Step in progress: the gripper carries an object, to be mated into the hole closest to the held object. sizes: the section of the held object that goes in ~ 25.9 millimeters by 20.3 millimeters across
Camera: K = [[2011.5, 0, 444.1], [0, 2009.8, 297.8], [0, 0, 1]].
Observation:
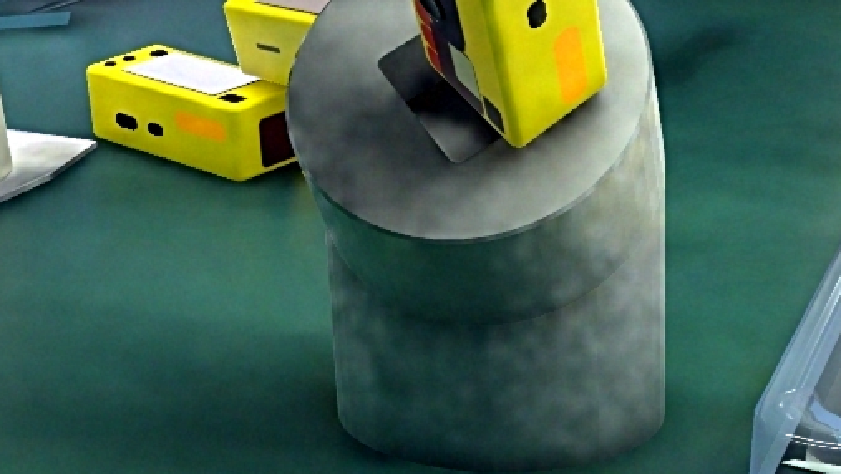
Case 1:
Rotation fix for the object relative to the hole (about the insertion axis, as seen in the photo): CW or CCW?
CW

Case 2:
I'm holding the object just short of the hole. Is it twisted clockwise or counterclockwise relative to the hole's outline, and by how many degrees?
Counterclockwise, 6 degrees.

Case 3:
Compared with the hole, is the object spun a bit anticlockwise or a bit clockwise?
anticlockwise

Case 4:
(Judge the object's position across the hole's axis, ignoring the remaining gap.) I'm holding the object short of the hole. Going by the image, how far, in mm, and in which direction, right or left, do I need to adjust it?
8.7 mm, left

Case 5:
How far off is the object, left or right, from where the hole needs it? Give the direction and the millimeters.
8.7 mm right

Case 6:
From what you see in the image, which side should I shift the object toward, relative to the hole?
The left

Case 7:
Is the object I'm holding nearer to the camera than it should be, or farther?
It's nearer than it should be.
